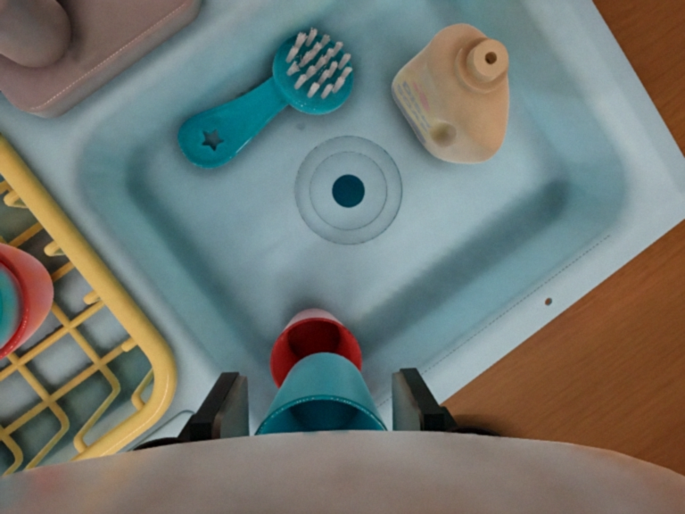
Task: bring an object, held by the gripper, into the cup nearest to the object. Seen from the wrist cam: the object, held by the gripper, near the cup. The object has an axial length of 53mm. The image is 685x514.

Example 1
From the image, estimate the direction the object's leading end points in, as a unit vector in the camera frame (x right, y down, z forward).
[-0.02, -0.13, 0.99]

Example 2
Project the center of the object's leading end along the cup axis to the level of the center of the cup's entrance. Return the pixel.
[320, 363]

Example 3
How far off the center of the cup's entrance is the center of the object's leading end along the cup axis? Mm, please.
38 mm

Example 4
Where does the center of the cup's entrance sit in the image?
[316, 362]

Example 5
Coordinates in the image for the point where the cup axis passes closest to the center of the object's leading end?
[319, 391]

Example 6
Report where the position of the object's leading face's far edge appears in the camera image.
[328, 430]

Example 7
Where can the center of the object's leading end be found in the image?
[324, 391]

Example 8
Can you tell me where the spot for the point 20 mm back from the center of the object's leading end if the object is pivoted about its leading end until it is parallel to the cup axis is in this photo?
[326, 411]

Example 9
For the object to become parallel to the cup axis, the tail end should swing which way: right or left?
Right

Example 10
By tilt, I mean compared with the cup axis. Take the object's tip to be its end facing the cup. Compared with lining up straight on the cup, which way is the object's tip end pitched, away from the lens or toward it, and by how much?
Toward the lens, 3°

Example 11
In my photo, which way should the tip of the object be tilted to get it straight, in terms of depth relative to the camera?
Away from the camera

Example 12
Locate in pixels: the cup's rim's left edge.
[273, 368]
